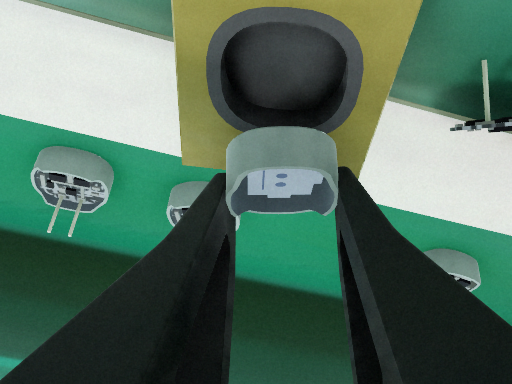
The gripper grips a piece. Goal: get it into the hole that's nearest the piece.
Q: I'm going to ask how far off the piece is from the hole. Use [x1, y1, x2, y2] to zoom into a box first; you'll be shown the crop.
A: [90, 0, 390, 300]
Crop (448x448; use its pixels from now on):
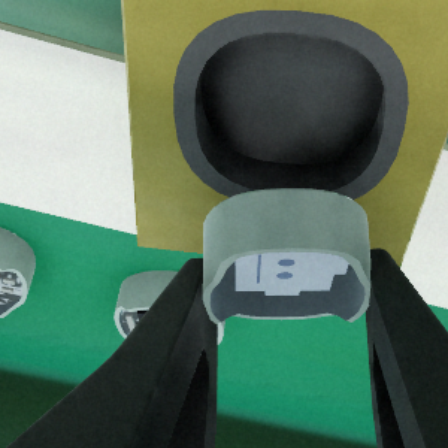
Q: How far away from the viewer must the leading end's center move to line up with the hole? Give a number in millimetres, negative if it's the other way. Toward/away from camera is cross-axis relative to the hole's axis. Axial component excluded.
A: -11
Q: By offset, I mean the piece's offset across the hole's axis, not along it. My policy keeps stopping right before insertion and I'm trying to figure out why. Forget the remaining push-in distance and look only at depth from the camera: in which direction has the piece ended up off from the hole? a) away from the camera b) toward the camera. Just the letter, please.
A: a
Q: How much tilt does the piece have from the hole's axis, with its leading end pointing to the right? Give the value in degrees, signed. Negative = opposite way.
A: -6
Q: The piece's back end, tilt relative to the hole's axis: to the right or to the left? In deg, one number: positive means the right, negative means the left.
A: 6
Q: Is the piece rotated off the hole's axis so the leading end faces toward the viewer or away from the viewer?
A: Toward
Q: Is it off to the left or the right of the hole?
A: right
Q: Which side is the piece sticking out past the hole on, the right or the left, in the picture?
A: right
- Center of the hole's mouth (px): [288, 122]
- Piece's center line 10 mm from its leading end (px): [286, 290]
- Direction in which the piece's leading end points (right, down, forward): [-0.01, -0.93, 0.37]
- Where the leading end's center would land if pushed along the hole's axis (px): [289, 173]
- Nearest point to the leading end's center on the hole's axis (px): [283, 181]
